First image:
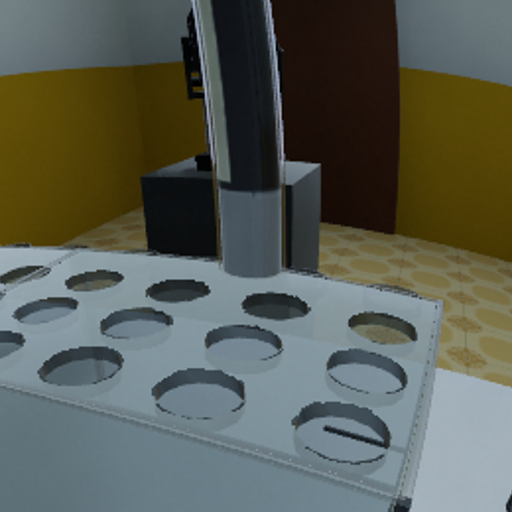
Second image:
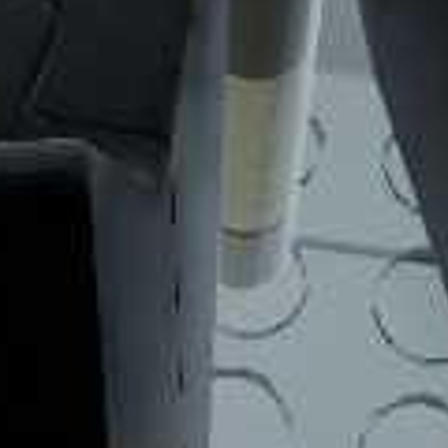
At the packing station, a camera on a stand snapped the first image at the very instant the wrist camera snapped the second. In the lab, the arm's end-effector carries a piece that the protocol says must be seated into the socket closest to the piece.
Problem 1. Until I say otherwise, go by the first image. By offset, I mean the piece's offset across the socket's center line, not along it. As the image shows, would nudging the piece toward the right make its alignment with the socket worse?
Yes

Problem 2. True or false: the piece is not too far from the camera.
False

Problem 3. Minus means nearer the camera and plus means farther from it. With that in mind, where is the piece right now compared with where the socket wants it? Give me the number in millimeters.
+1.4 mm
